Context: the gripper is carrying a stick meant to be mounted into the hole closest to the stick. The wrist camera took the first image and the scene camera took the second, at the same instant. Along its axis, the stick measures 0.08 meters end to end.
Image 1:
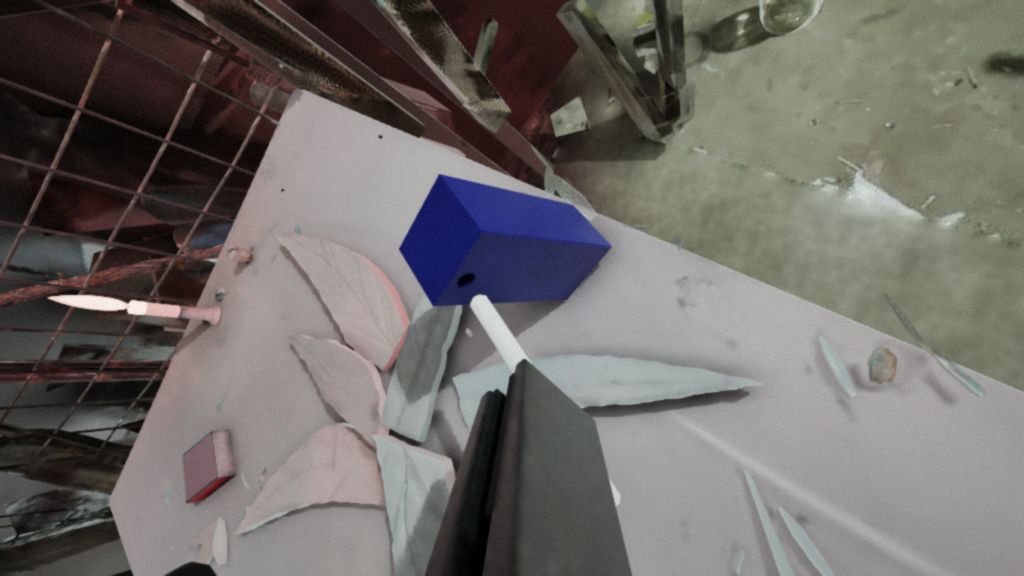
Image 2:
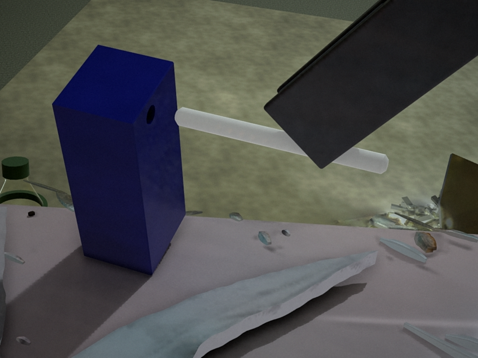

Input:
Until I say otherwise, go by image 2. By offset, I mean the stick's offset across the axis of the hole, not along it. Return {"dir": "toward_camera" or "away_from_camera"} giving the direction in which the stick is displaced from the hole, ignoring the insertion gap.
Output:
{"dir": "toward_camera"}
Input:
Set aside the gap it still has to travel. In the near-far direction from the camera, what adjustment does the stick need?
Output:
Move it farther from the camera.
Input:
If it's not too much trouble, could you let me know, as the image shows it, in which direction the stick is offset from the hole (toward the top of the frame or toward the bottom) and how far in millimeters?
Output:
Toward the top of the frame, 2.1 mm
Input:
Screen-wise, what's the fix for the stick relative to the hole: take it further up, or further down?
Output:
Take it further down on the screen.
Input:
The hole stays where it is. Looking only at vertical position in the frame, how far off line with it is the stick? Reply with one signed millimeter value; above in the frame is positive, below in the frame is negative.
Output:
+2.1 mm
